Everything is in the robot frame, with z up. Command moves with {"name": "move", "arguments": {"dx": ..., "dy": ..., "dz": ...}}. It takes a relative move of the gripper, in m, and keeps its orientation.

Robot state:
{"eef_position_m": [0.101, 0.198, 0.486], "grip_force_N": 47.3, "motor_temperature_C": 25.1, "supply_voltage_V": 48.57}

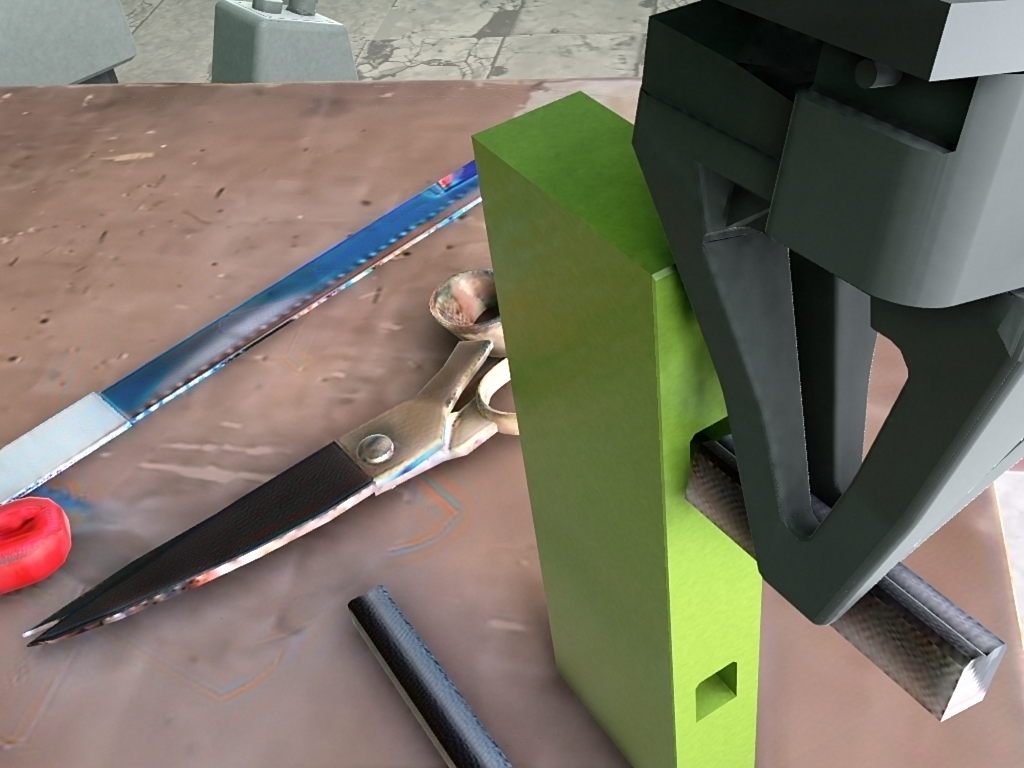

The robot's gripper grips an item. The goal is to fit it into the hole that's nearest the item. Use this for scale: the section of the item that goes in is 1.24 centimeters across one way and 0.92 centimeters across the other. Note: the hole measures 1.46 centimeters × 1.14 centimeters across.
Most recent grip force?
47.3 N
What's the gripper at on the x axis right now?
0.101 m
